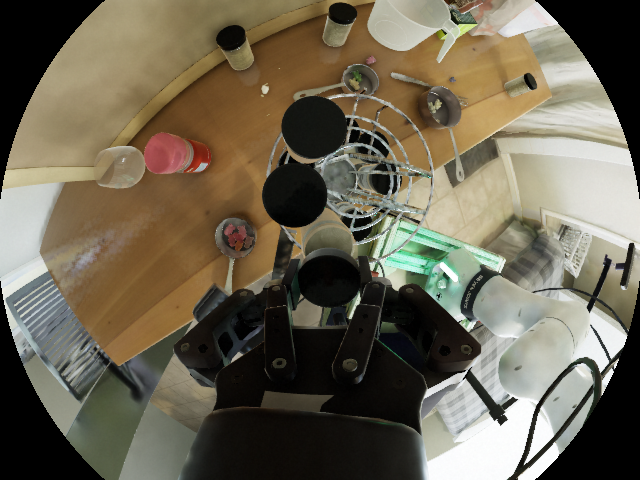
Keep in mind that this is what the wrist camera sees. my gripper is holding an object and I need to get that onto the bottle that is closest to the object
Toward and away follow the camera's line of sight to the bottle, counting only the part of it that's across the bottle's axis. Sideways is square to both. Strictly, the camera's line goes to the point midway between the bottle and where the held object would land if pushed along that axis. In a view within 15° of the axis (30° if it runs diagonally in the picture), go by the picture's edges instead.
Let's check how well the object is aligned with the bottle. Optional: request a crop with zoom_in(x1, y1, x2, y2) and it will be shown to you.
zoom_in(280, 210, 410, 340)
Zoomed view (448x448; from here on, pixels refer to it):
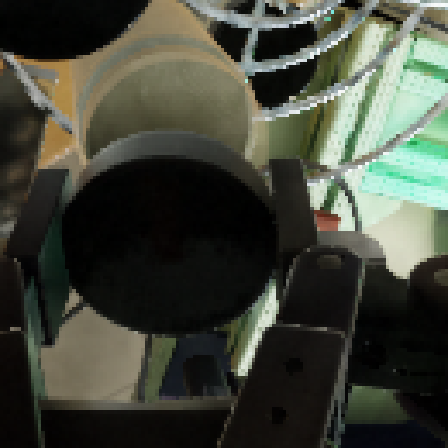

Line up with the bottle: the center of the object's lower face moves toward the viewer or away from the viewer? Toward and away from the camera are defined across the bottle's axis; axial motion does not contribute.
toward

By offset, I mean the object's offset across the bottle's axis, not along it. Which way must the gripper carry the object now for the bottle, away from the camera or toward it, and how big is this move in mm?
Toward the camera, 13.5 mm.

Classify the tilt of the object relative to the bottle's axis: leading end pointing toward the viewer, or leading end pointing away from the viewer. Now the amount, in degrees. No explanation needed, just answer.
toward, 2°

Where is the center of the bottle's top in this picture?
x=169, y=131

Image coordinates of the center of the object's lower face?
x=171, y=223

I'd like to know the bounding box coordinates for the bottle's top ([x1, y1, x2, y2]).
[87, 51, 249, 206]

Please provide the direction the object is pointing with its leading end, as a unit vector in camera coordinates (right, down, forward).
[0.09, -0.40, 0.91]

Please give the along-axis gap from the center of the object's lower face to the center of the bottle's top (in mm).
16.8 mm

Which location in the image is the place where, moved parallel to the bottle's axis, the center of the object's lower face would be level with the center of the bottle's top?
x=160, y=192

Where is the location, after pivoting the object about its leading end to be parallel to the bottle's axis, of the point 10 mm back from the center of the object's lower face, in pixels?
x=178, y=244
